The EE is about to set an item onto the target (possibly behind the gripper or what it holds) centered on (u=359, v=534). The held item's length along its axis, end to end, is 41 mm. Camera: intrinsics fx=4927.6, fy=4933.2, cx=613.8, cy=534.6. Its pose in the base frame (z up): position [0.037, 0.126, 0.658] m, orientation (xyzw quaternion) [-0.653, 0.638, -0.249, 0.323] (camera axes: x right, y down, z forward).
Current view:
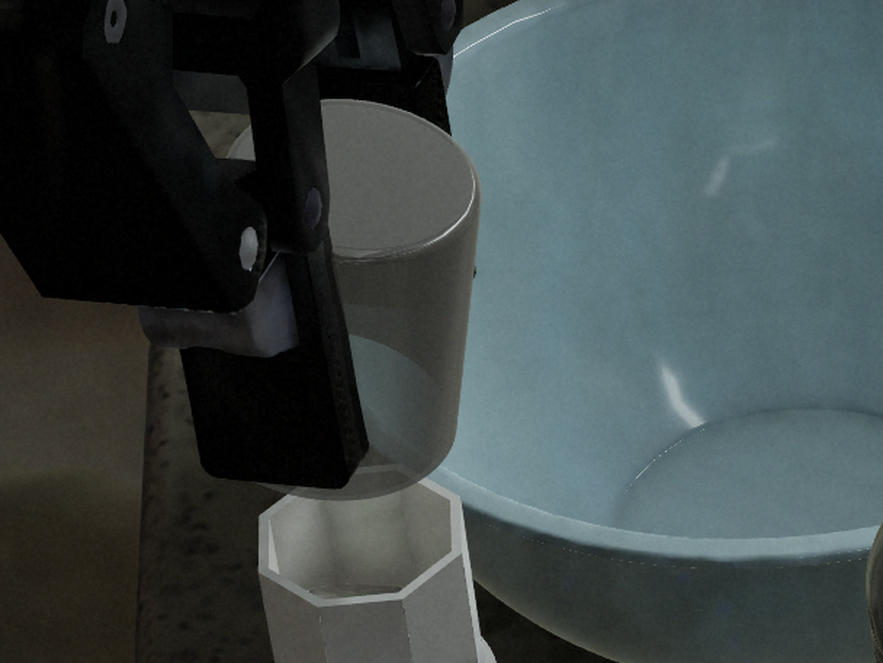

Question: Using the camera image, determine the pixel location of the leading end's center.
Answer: [325, 411]

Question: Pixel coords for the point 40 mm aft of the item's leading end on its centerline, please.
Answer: [354, 178]

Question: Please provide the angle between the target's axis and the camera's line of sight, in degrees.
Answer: 48.5 degrees

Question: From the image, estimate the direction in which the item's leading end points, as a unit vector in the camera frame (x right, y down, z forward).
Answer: [-0.13, 0.74, 0.66]

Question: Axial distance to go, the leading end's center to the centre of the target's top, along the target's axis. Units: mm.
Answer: 21 mm

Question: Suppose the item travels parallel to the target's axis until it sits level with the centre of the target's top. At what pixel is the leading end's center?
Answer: [344, 525]

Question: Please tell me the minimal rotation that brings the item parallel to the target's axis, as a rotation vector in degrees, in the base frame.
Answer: [-13, -1, 0]

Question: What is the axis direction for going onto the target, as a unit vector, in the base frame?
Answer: [0.00, 0.00, -1.00]

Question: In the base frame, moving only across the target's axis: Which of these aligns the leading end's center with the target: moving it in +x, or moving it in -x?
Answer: -x

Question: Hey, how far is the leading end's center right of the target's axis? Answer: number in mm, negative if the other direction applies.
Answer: -2

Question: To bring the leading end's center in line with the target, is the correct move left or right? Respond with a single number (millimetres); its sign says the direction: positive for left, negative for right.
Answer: -2

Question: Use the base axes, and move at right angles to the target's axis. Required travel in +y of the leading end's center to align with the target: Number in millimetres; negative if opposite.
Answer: -2

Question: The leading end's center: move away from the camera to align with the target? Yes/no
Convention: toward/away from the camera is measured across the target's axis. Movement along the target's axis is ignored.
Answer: No

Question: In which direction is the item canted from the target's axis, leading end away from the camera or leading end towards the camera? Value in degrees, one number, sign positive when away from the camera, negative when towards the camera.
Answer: 1.9

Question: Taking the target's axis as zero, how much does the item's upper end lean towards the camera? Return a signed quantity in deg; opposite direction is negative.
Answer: 1.9

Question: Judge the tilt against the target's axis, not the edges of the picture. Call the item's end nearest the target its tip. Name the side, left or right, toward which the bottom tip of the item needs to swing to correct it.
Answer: right
